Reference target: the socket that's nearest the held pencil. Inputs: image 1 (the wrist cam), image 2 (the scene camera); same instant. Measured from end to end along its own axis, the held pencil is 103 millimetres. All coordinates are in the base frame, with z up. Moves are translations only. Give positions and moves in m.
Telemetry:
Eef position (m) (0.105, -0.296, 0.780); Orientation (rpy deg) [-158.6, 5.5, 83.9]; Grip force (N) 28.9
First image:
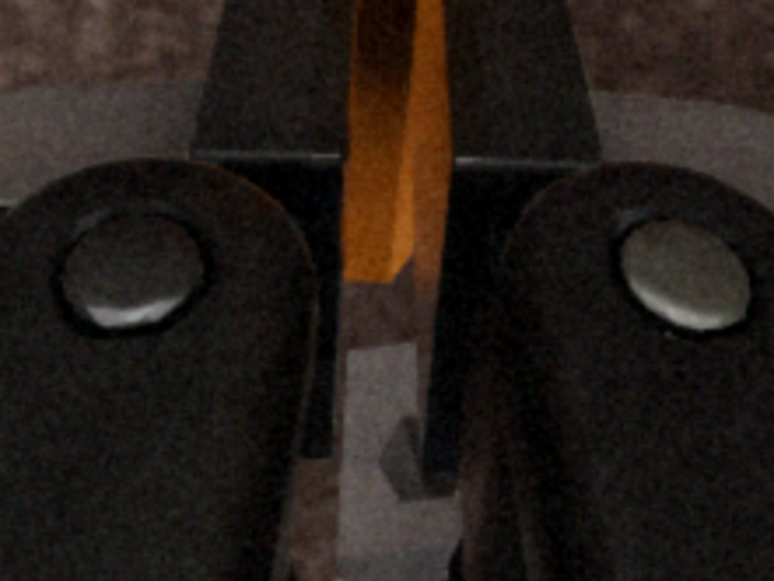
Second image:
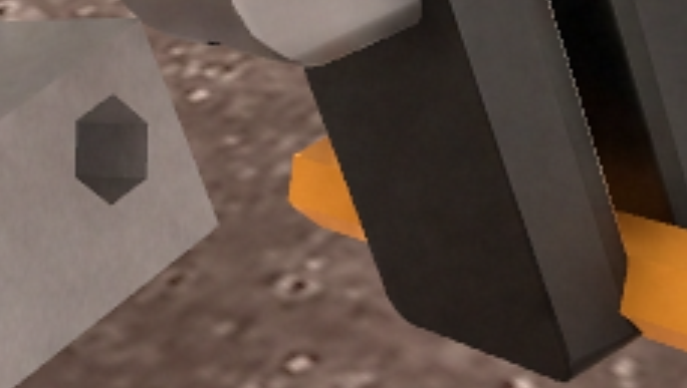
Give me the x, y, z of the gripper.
(0.105, -0.296, 0.780)
